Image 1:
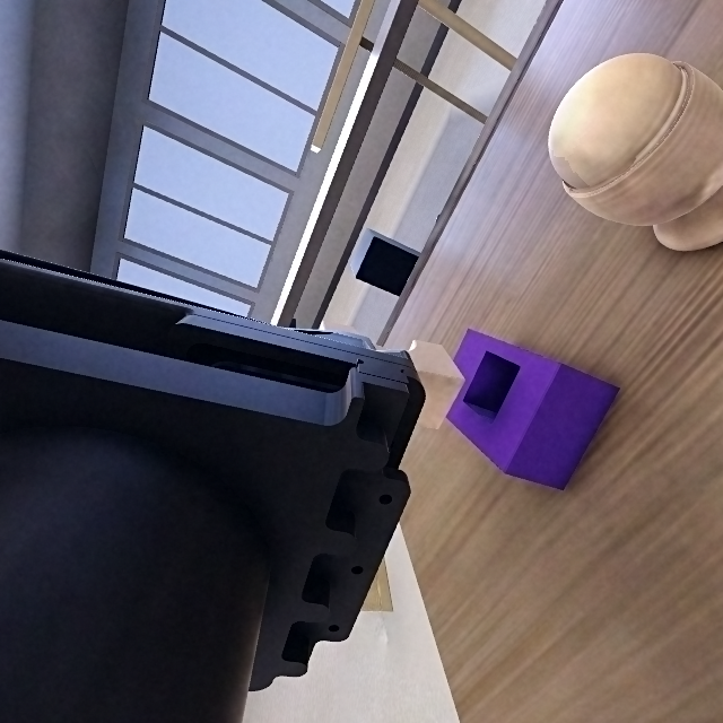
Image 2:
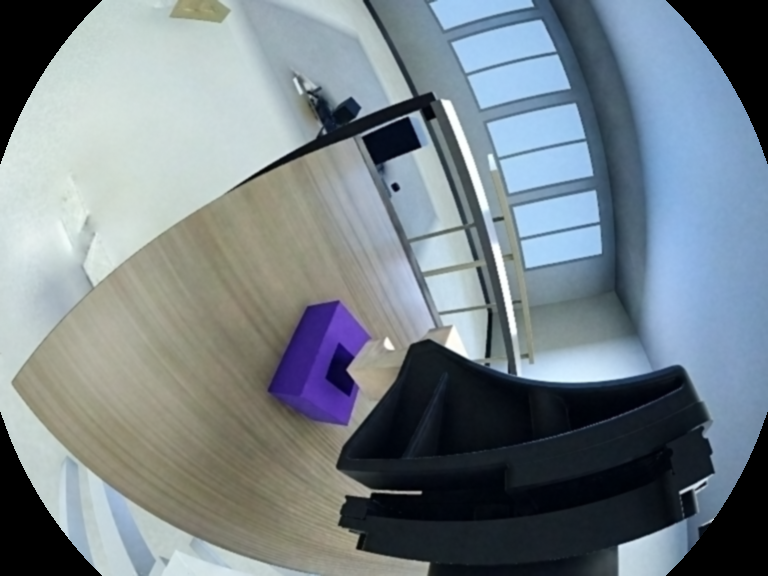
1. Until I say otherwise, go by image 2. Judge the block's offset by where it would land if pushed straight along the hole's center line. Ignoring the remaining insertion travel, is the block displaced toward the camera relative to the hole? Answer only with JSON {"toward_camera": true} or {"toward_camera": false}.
{"toward_camera": true}
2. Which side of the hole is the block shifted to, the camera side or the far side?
The camera side, 9.2 mm.
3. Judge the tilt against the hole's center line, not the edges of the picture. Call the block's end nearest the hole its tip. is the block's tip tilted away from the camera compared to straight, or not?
yes
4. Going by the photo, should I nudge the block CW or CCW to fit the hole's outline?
Nudge it 17° CCW.
